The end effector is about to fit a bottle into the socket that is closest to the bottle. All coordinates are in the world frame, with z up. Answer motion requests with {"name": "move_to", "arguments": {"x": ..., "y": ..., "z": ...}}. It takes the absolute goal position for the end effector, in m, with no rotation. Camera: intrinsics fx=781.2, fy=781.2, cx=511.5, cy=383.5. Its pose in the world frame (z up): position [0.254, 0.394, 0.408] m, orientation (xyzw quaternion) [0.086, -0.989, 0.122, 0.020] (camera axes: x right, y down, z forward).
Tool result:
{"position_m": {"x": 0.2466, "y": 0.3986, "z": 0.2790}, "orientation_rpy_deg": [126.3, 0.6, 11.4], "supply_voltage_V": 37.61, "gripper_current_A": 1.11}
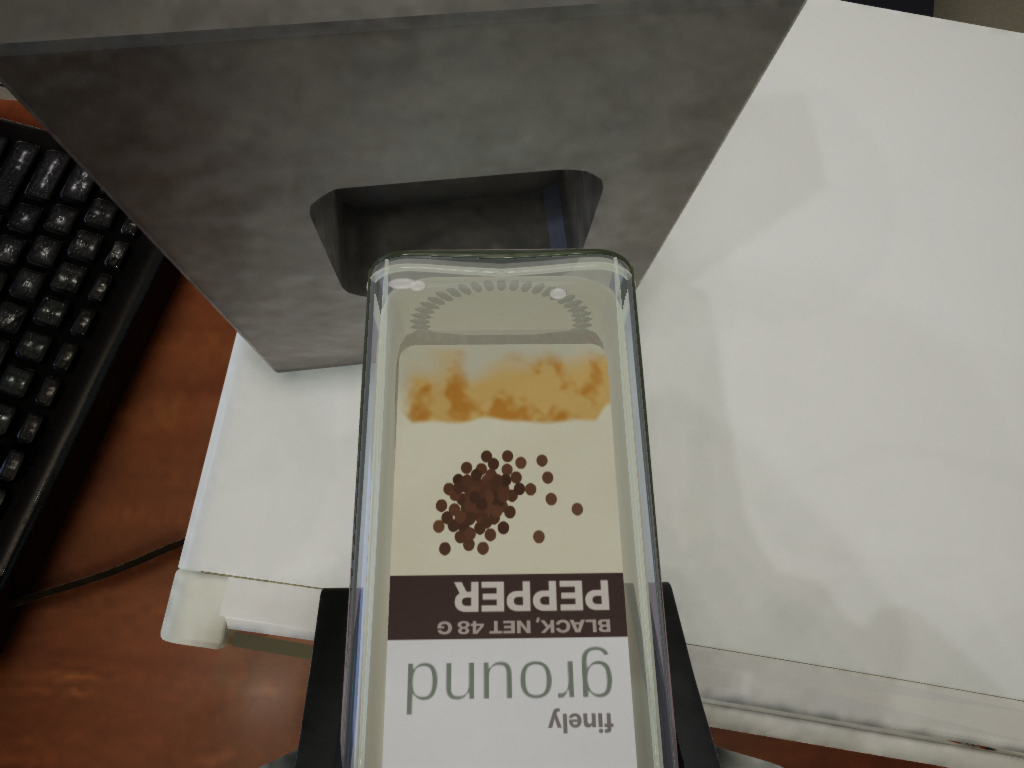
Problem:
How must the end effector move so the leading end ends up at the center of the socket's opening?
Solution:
{"name": "move_to", "arguments": {"x": 0.2560, "y": 0.3880, "z": 0.2793}}
